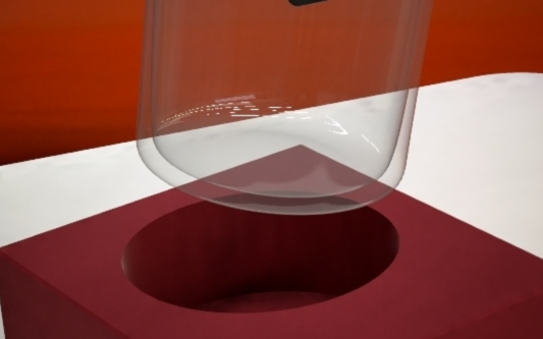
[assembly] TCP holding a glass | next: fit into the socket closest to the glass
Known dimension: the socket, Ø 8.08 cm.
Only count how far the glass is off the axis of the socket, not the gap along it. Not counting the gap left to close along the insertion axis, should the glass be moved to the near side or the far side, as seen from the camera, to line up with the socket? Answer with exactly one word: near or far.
near
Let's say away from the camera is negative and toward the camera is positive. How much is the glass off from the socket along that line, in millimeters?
-6.3 mm
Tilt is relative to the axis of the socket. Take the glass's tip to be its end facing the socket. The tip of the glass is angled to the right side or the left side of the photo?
It is angled to the left side.
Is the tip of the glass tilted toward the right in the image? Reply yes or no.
no
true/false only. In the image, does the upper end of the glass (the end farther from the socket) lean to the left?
false
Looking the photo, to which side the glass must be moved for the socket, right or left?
Left
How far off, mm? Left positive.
-4.5 mm
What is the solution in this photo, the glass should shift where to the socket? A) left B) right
A
